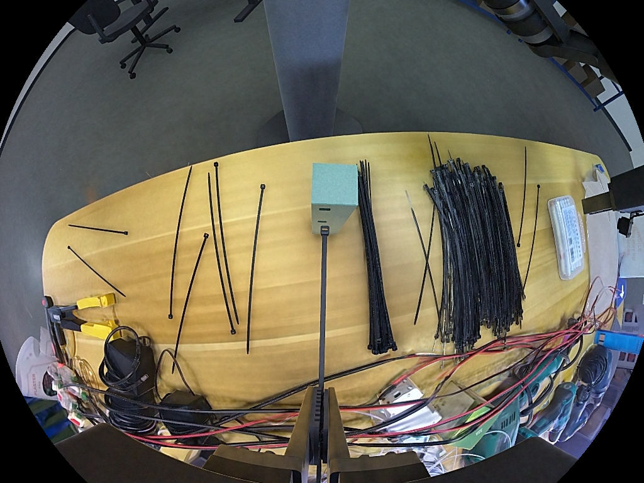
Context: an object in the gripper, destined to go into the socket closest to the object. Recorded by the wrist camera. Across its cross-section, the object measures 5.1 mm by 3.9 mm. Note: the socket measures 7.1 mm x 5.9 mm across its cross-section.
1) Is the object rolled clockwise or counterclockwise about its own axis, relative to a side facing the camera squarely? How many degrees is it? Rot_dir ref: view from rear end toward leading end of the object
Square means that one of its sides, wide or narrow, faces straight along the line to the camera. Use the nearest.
Unclear from this view: somewhere between 24° clockwise and 30° counterclockwise. I'd look again from closer, or from another side.

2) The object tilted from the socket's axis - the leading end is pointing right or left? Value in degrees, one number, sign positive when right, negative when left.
0

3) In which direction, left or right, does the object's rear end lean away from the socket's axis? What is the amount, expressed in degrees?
0°

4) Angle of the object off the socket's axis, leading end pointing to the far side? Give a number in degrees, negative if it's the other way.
12

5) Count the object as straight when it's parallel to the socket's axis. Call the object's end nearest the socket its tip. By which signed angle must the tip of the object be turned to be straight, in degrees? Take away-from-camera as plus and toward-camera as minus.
-12°

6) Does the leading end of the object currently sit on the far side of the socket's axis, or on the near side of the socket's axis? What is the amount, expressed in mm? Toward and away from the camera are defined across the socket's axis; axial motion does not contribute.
Can't tell exactly from this view: somewhere between 11.0 mm to the near side and 0.0 mm. I'd look again from closer, or from another side.

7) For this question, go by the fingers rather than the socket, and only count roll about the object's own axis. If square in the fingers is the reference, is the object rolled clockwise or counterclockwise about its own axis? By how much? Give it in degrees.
Can't tell exactly from this view: somewhere between 30° clockwise and 24° counterclockwise. A closer look or another angle would help.

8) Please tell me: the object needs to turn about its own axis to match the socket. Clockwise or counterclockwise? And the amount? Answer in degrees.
Can't tell exactly from this view: somewhere between 33° clockwise and 21° counterclockwise. I'd look again from closer, or from another side.

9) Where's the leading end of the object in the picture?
(324, 226)

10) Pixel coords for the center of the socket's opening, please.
(324, 209)

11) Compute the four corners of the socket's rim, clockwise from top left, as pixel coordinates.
(319, 208), (330, 208), (330, 210), (318, 210)

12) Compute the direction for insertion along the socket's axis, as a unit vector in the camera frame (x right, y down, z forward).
[0.03, -0.99, 0.11]

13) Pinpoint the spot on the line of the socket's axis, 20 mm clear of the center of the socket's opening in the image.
(323, 241)

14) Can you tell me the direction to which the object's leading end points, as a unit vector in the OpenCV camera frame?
[0.02, -0.95, 0.32]

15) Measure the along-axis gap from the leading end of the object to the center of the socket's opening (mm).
12.2

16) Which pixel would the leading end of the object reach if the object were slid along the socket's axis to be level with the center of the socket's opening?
(325, 206)

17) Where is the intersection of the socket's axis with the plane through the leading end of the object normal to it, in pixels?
(324, 228)

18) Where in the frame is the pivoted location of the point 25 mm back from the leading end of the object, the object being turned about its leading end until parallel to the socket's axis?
(323, 269)
